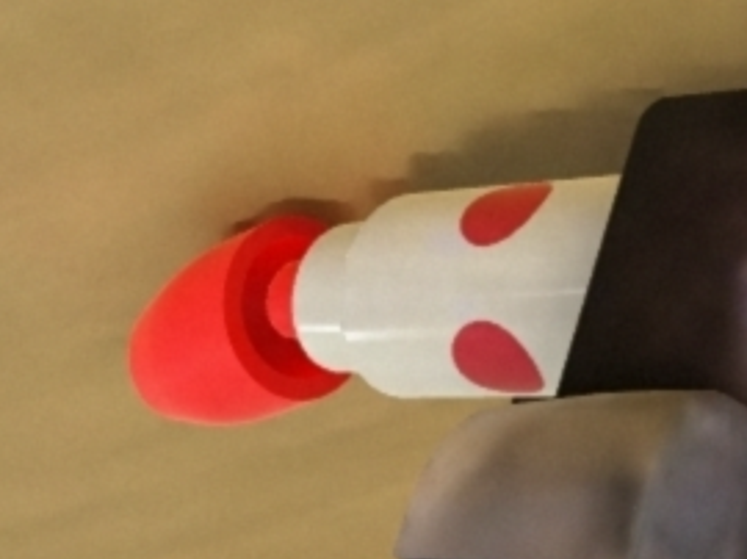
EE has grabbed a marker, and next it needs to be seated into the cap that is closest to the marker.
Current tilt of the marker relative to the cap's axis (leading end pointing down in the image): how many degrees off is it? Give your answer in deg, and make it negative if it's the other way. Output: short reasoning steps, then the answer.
Leading end at (286, 299)
30 mm back along its center line: (541, 286)
If it were straight, that would be at (515, 202)
The difference has a component of 88.7 px down in the image
At about 12.24 px/mm, that's 88.7 / 12.24 = 7.2 mm
Its back end leans asin(7.2 / 30) = 14° that way, so its leading end points up in the image
=> -14
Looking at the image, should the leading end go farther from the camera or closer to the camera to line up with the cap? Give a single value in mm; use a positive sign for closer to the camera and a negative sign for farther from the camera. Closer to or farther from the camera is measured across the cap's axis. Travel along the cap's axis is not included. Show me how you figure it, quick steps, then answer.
Leading end at (286, 299), cap at (300, 305)
Gap along the axis ≈ 3.9 mm
Pushed straight in, it lands at (259, 310)
Its miss has a component of 40.4 px closer to the camera
Scale that way ≈ 8.87 px/mm
Offset = 40.4 / 8.87 = 4.6 mm
=> -4.6
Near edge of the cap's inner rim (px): (244, 329)
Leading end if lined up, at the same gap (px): (327, 294)
